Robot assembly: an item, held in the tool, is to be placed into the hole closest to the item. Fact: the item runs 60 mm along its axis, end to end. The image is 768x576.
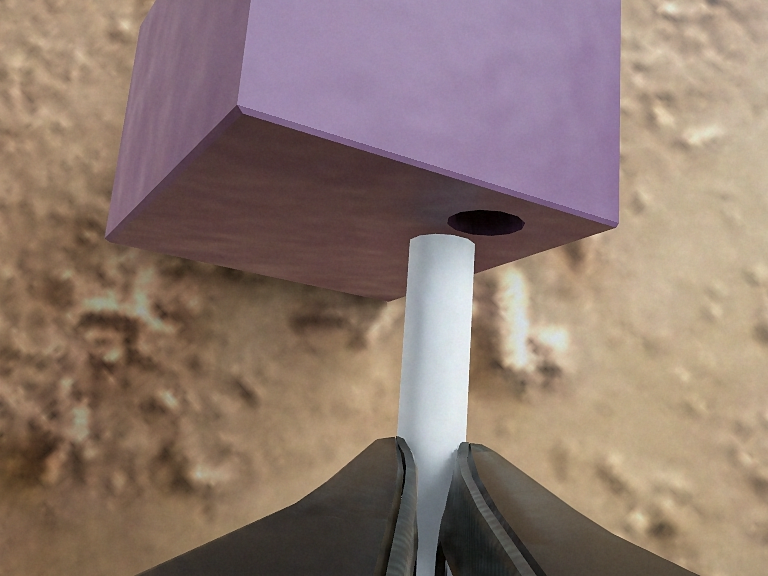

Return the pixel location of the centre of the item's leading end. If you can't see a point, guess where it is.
(441, 244)
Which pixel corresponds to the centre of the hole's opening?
(485, 223)
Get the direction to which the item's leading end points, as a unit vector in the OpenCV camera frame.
[0.07, -0.97, 0.25]
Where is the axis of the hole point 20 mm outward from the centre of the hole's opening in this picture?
(477, 388)
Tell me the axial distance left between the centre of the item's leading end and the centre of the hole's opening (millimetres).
2.8
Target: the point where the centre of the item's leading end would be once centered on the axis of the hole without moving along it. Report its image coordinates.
(484, 245)
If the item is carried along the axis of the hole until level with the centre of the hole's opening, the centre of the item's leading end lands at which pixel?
(443, 222)
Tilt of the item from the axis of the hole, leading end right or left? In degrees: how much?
0 degrees
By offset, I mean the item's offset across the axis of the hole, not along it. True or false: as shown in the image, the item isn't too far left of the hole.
False
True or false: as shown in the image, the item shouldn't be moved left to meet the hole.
True
